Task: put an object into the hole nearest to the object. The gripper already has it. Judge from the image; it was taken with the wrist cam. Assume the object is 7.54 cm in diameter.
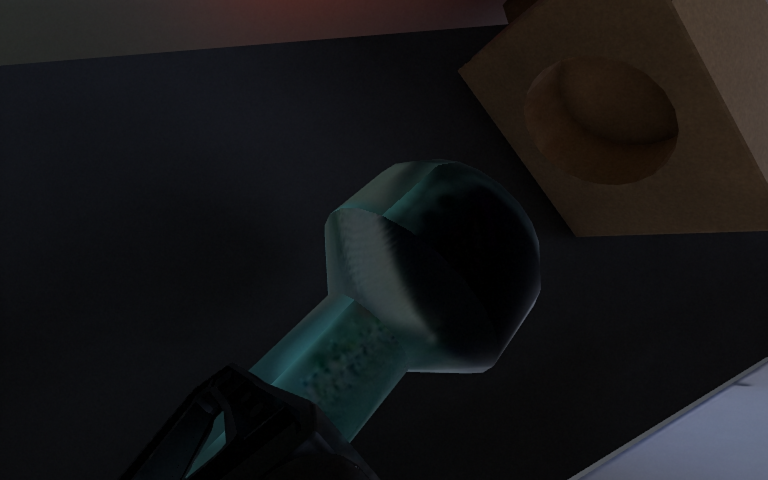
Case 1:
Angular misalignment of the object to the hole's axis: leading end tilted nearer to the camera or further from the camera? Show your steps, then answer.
If it were straight, the object would be seen about 65° from end-on
It's seen about 53° from end-on
Its rear end leans 65 - 53 = 12° nearer to the camera, so its leading end points further from the camera
=> further
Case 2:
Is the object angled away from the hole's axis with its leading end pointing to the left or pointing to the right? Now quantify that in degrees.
0 degrees
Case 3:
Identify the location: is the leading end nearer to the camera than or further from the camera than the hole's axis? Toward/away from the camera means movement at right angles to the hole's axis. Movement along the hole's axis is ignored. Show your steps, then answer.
Leading end at [462, 229], hole at [590, 127]
Gap along the axis ≈ 108.0 mm
Pushed straight in, it lands at [600, 78]
Its miss has a component of 45.4 px nearer to the camera
Scale that way ≈ 1.73 px/mm
Offset = 45.4 / 1.73 = 26.2 mm
=> nearer
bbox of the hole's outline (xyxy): [523, 55, 678, 185]
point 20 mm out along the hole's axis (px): [570, 149]
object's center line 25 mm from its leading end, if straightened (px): [422, 272]
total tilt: 12 degrees
